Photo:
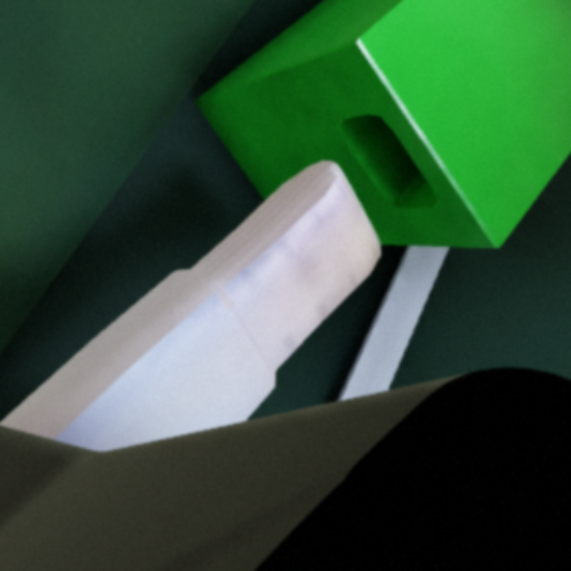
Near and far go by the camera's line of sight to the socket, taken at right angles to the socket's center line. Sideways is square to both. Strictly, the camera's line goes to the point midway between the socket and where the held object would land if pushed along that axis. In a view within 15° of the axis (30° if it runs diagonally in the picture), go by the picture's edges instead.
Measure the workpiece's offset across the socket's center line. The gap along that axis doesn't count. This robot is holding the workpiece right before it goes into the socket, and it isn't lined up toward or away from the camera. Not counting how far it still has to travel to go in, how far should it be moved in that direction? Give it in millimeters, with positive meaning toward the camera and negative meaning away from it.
-2.2 mm

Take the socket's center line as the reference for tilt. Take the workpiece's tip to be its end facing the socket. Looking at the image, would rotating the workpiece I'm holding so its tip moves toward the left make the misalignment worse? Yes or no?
No

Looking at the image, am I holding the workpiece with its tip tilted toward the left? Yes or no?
No

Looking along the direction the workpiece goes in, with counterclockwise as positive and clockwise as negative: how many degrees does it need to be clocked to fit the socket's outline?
10°
